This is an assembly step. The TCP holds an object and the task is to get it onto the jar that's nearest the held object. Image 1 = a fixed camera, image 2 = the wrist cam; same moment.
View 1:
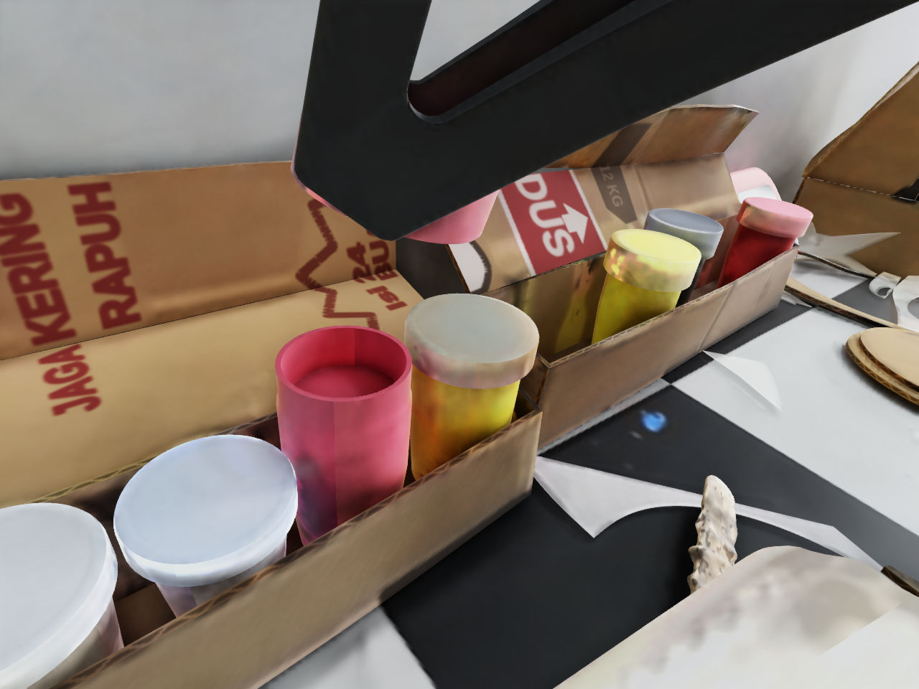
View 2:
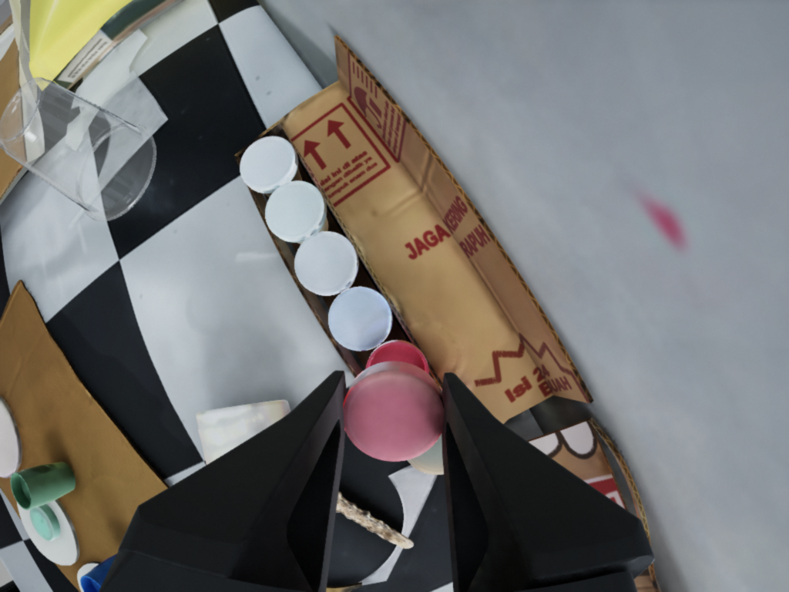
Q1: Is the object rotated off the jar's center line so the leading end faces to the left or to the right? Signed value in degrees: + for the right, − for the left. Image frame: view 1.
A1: -14

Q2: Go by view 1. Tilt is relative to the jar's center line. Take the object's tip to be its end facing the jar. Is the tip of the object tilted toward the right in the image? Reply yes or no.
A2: no
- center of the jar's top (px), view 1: [345, 359]
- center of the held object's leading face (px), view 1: [390, 198]
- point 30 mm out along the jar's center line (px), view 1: [342, 201]
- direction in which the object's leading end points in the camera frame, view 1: [-0.35, 0.80, 0.48]
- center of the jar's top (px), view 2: [397, 373]
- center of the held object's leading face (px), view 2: [394, 406]
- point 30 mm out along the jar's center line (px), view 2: [396, 382]
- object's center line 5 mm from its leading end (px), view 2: [393, 413]
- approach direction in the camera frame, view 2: [0.01, 0.10, 0.99]
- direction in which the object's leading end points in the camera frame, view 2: [0.02, -0.15, 0.99]
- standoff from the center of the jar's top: 31.1 mm
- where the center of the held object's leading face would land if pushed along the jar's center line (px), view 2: [395, 392]
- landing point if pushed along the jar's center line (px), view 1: [385, 361]

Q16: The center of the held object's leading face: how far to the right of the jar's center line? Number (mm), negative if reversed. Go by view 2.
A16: -0.8

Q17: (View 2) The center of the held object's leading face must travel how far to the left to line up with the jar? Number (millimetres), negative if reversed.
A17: -0.8

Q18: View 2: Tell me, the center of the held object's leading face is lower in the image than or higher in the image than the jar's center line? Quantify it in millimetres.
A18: 7.4 mm lower

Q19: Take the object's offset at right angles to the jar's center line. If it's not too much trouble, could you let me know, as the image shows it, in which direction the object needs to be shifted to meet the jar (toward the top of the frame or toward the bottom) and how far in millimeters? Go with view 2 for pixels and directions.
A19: Toward the top of the frame, 7.4 mm
